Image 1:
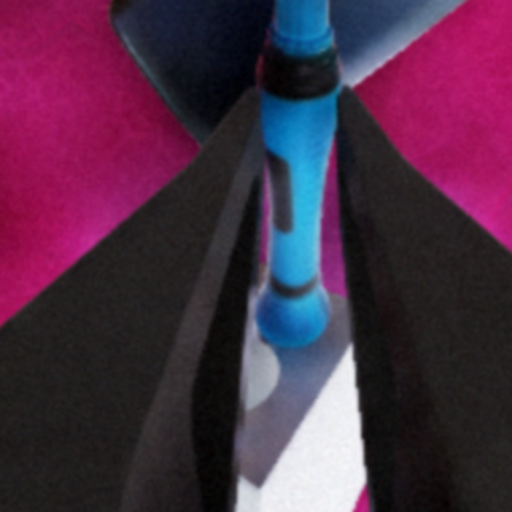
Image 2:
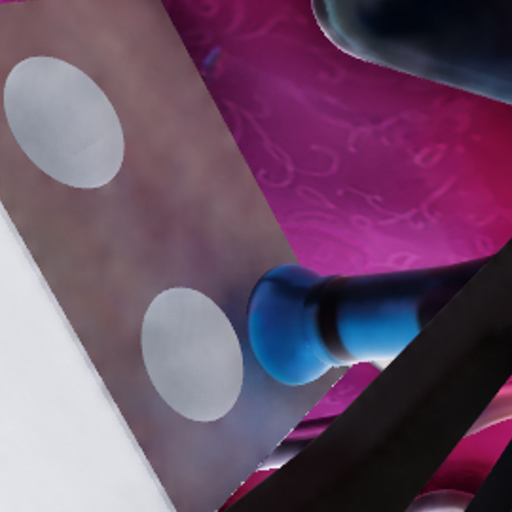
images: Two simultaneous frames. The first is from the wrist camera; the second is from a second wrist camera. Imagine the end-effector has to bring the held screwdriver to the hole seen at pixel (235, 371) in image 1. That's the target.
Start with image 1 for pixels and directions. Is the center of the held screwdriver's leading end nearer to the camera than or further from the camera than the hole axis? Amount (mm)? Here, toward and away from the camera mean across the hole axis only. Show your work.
Image 1: leading end at (292, 311), hole at (235, 371)
Image 2: leading end at (289, 324), hole at (194, 353)
Let g be the gap along the axis, d the offset away from image 1's camera, and s the offset to the right in image 1
s ≈ 12.2 mm
In image 1 it looks 9.6 mm out along the axis: 0.75 g + 0.66 d - 0.04 s = 9.6
In image 2 it looks 1.2 mm across the axis (down is positive): -0.71 d + 0.7 s = 1.2
Solving: g = 4.4 mm, d = 10.3 mm
Answer: 10.3 mm further
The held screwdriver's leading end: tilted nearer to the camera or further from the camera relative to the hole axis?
further
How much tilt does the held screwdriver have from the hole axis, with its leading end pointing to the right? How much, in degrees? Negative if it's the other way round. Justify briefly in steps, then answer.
Leading end at (292, 311)
50 mm back along its center line: (297, 129)
If it were straight, that would be at (297, 96)
The difference has a component of 1.5 px to the left
At about 4.56 px/mm, that's 1.5 / 4.56 = 0.3 mm
Its tail end leans asin(0.3 / 50) = 0° that way
Answer: 0
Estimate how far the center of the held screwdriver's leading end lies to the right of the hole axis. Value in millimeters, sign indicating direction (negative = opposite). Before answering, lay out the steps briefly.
Leading end at (292, 311), hole at (235, 371)
Gap along the axis ≈ 4.4 mm
Pushed straight in, it lands at (291, 330)
Its miss has a component of 55.2 px to the right
Scale that way ≈ 4.53 px/mm
Offset = 55.2 / 4.53 = 12.2 mm
Answer: 12.2
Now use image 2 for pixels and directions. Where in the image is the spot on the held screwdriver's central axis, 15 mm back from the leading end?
(365, 317)
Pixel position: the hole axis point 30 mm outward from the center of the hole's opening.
(374, 281)
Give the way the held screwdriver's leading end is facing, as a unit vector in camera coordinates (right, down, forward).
[-0.75, 0.13, 0.65]
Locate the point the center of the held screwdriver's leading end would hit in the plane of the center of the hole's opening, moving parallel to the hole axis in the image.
(267, 333)
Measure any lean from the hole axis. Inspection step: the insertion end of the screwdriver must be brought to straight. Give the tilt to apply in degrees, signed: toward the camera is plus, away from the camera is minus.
11°
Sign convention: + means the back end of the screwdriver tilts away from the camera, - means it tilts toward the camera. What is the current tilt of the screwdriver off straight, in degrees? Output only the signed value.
-11
